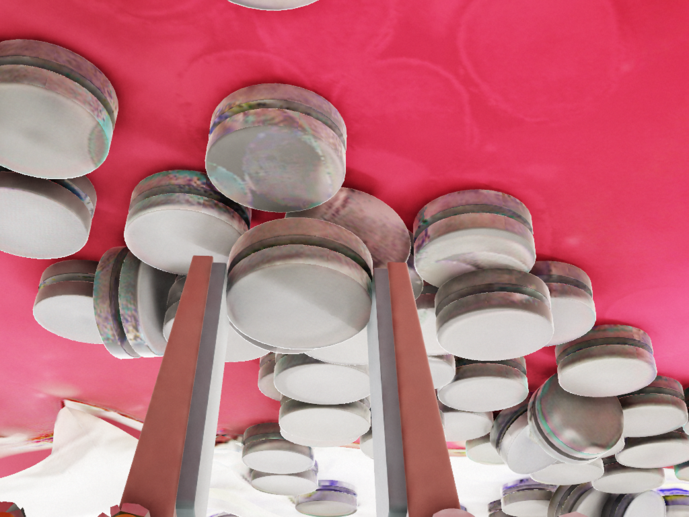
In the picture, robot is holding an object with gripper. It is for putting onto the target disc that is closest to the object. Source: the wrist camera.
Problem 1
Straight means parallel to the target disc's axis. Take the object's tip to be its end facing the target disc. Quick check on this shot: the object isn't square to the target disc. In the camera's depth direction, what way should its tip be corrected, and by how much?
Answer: Toward the camera, 7°
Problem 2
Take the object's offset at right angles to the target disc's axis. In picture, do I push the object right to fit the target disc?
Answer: No
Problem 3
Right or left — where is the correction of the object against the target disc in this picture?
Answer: Left
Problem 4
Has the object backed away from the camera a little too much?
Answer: Yes
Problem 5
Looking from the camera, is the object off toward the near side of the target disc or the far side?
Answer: Far side
